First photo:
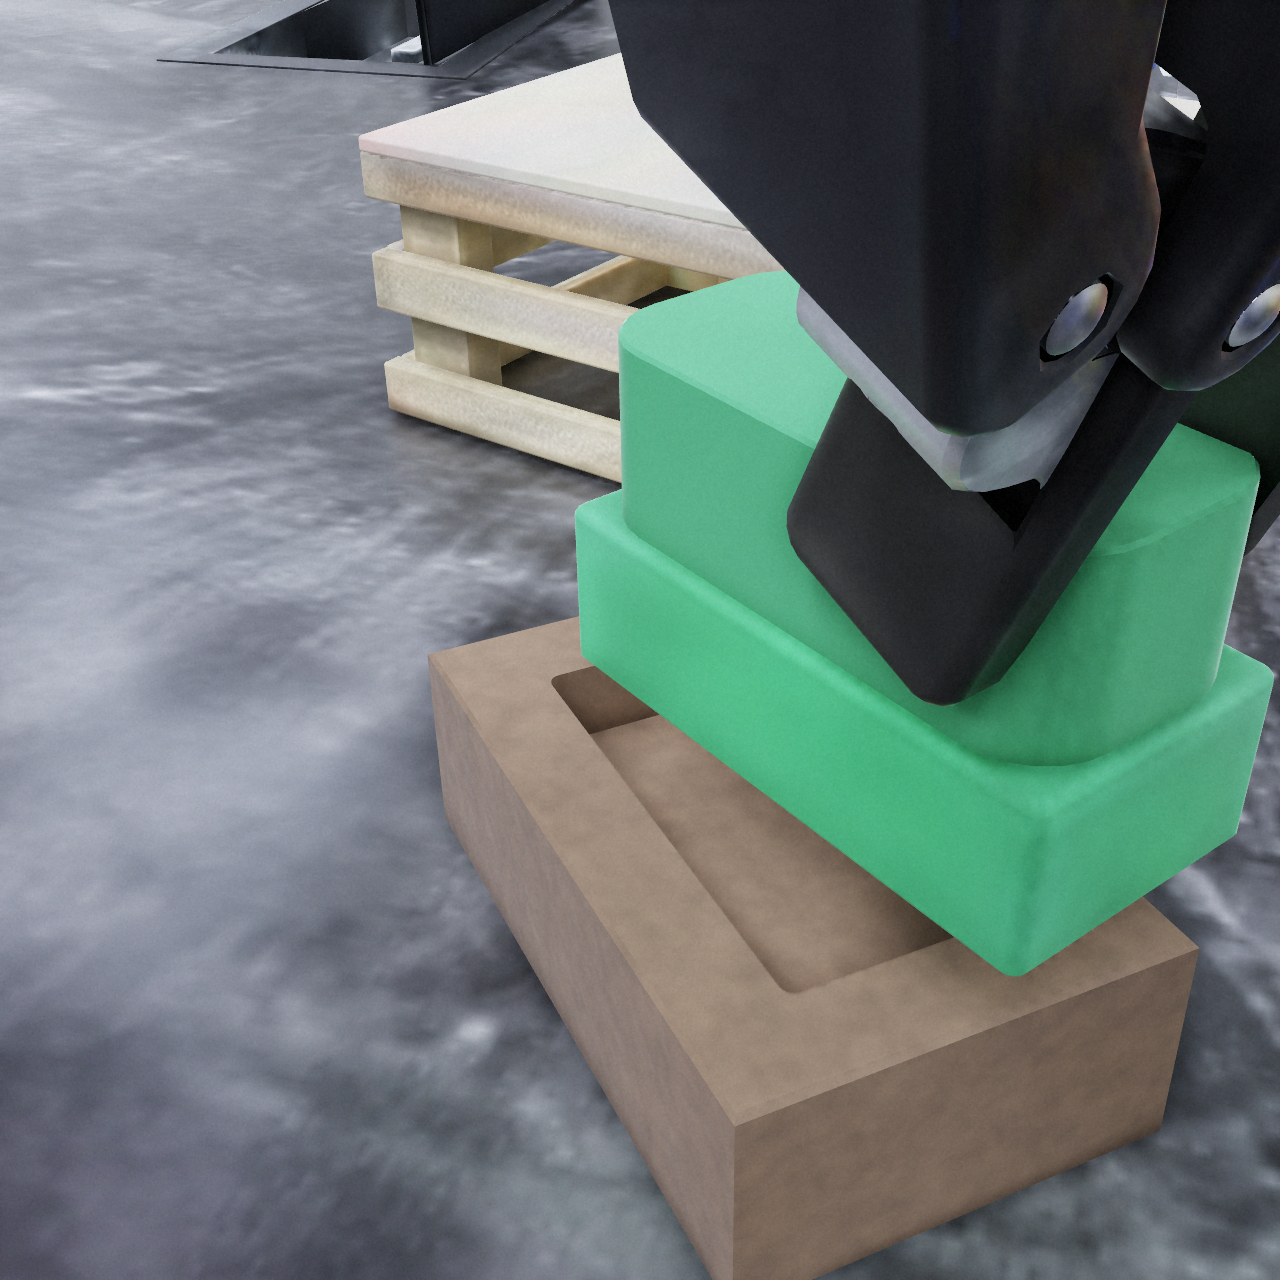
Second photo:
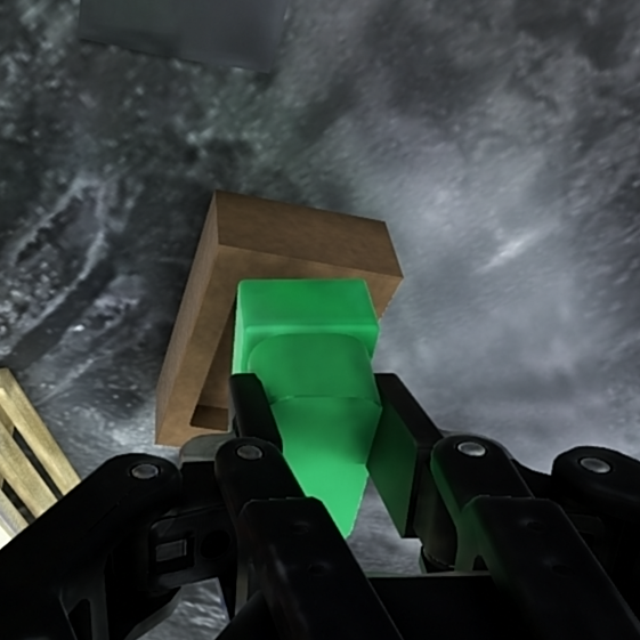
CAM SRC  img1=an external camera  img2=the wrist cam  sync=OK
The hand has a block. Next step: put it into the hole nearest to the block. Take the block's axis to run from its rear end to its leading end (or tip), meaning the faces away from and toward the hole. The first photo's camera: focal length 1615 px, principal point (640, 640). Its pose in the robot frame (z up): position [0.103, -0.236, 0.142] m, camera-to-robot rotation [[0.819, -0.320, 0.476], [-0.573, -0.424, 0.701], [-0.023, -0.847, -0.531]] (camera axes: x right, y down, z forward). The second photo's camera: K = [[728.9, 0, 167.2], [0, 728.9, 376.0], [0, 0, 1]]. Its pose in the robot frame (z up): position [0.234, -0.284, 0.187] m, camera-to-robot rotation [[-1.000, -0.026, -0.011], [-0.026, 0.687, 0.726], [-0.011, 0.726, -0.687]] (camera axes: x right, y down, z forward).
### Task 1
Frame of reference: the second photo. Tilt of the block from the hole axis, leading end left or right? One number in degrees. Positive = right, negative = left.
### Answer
-1
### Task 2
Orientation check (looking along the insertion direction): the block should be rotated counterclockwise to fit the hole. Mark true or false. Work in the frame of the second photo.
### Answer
False
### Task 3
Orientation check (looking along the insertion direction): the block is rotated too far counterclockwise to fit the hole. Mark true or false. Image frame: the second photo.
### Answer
True
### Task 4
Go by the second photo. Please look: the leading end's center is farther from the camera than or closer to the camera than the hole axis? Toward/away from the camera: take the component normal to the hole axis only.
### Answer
Closer
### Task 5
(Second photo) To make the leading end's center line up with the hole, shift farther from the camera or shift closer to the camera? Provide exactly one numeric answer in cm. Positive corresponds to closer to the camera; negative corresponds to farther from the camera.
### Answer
-2.0
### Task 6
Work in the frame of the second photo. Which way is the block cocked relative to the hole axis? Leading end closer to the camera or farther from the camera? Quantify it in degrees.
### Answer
1° farther
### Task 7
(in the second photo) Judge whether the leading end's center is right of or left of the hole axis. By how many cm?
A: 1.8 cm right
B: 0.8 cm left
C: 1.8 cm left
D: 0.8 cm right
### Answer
D
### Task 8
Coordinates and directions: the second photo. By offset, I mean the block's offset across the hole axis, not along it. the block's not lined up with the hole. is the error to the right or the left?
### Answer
to the right
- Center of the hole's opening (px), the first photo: (775, 778)
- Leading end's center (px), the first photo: (882, 734)
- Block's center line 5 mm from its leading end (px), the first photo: (885, 694)
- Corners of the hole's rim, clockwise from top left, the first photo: (546, 678), (766, 619), (1054, 901), (786, 997)
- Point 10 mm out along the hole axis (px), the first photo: (777, 708)
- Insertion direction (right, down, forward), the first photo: [0.02, 0.85, 0.53]
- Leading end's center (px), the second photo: (289, 369)
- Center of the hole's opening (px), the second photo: (261, 370)
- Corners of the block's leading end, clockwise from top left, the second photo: (238, 279), (366, 278), (329, 442), (227, 443)
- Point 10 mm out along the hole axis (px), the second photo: (263, 393)
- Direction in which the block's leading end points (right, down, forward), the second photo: [0.00, -0.71, 0.71]
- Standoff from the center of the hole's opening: 2.0 cm
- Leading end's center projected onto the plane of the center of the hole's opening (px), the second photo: (282, 321)
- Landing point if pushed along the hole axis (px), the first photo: (871, 885)
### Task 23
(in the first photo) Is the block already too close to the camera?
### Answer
Yes
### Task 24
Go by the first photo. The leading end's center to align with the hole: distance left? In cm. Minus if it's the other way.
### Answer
1.1
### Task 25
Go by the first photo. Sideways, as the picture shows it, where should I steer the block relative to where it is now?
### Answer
Further left
